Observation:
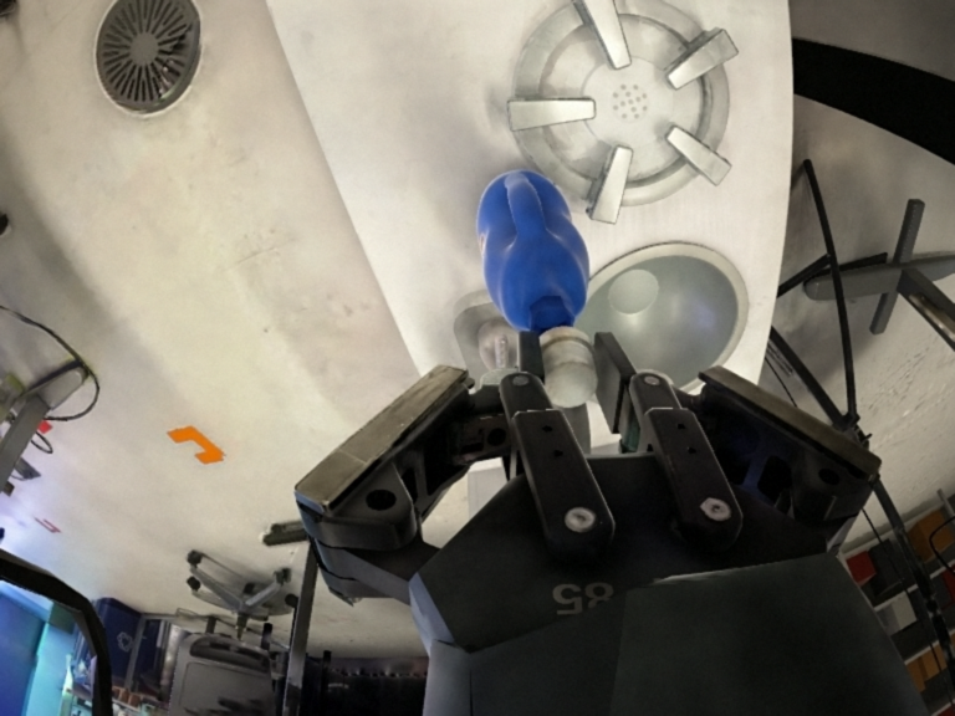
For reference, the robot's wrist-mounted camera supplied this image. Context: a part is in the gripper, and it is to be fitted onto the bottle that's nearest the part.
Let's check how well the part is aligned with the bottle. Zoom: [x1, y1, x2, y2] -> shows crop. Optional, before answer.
[450, 260, 630, 440]
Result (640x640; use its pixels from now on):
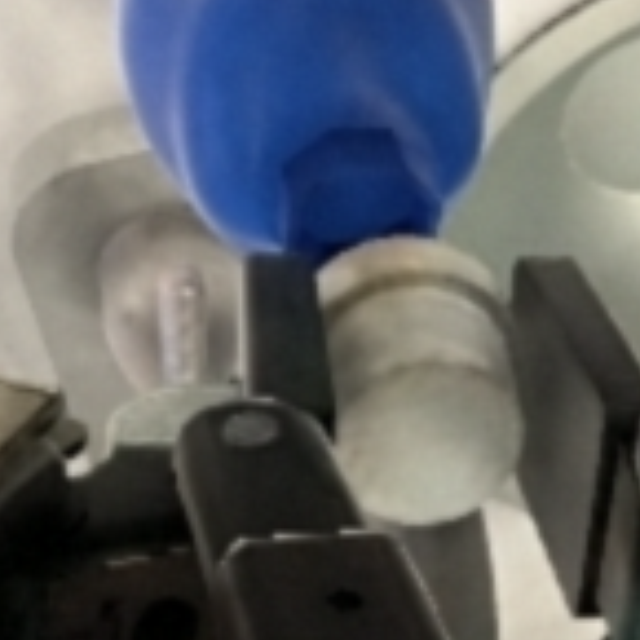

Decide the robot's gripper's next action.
Tilt the part's rear end 15° to the far side, pivoting on its leading end. Then slide it straight on.

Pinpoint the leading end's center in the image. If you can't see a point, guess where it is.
[398, 337]

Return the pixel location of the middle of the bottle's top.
[364, 230]

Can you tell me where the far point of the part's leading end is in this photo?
[424, 431]

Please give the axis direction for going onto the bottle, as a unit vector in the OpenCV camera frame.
[-0.04, -0.65, 0.76]

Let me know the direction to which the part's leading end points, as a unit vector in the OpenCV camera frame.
[0.04, -0.45, 0.89]

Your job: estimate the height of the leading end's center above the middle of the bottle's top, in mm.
20

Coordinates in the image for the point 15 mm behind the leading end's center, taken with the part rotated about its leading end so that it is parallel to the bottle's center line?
[425, 431]

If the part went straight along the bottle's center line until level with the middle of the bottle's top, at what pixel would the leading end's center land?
[368, 231]
